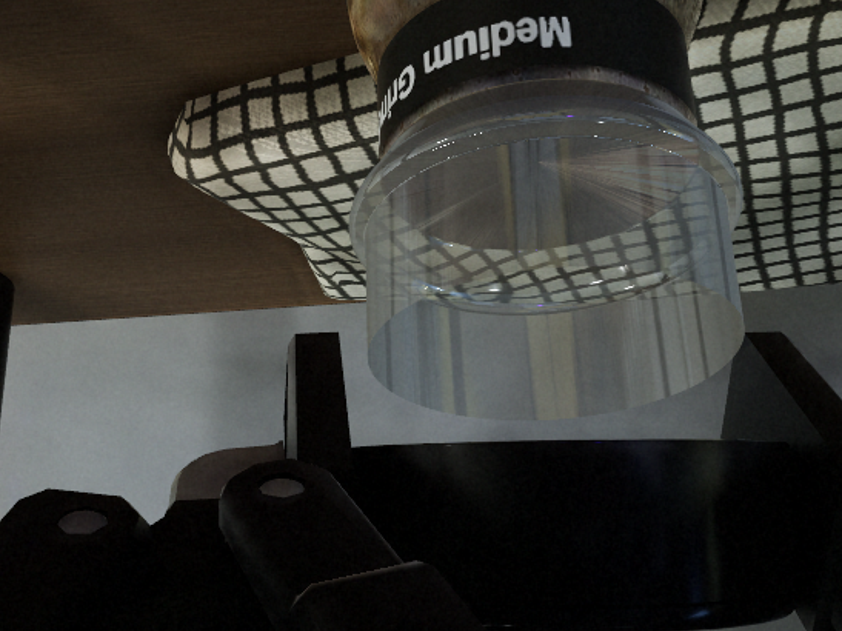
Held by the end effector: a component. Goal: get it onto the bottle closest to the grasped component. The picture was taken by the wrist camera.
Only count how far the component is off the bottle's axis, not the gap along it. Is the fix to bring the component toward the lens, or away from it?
Away from the lens, 6.8 mm.

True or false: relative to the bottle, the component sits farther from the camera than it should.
False

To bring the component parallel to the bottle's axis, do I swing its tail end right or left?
right

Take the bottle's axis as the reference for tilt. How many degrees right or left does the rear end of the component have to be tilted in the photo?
3° right.

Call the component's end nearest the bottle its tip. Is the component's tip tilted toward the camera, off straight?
Yes.

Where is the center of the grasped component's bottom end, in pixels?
[558, 446]

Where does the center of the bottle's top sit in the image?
[543, 236]

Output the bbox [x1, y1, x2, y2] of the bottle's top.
[347, 125, 743, 320]

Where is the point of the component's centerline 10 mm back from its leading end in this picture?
[560, 531]

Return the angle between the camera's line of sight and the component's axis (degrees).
89

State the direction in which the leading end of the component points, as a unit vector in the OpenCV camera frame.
[-0.01, -1.00, 0.09]

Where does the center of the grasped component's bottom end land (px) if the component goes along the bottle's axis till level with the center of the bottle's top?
[540, 210]
